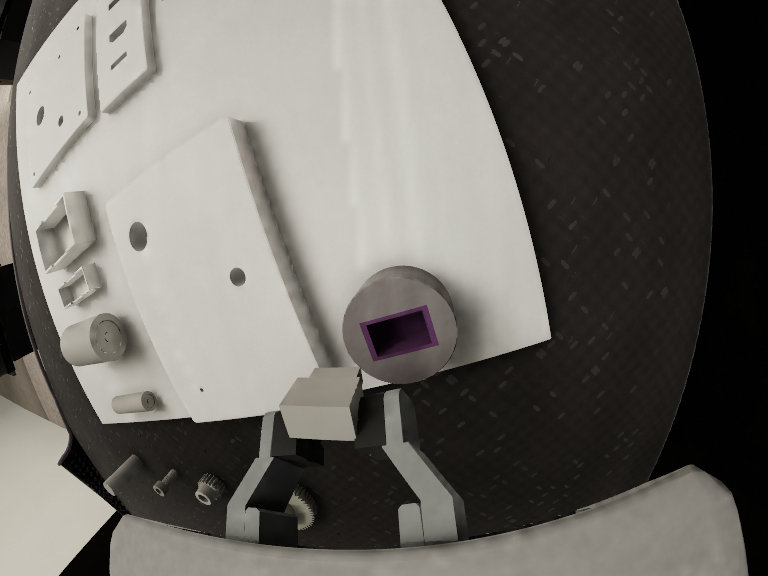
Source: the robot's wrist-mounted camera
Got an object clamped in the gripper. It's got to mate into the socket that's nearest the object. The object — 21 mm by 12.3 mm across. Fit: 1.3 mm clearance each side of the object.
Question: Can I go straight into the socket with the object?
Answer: No. Twist the object 11.8° counterclockwise, as seen from its back end. Shift the object 15.5 mm right and 11.7 mm closer to the camera. Then guide it straight in.
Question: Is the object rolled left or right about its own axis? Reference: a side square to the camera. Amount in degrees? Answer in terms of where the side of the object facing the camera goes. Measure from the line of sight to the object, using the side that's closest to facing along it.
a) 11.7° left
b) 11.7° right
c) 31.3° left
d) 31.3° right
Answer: c
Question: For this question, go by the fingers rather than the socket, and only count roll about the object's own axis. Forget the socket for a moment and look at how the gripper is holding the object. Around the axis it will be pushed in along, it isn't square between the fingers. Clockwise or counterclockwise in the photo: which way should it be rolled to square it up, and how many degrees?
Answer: counterclockwise, 12.1 degrees
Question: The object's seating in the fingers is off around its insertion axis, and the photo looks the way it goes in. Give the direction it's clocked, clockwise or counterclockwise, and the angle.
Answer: clockwise, 12.1°
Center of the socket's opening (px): (399,334)
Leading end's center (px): (339,377)
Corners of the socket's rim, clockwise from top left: (366,325), (421,310), (432,343), (377,357)
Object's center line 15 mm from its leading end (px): (327,402)
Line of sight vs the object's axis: 35.0°
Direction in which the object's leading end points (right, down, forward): [0.13, -0.28, 0.95]
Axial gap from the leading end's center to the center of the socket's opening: 26.8 mm
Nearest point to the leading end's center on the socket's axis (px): (392,365)
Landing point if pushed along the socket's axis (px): (354,345)
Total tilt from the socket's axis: 1.4°
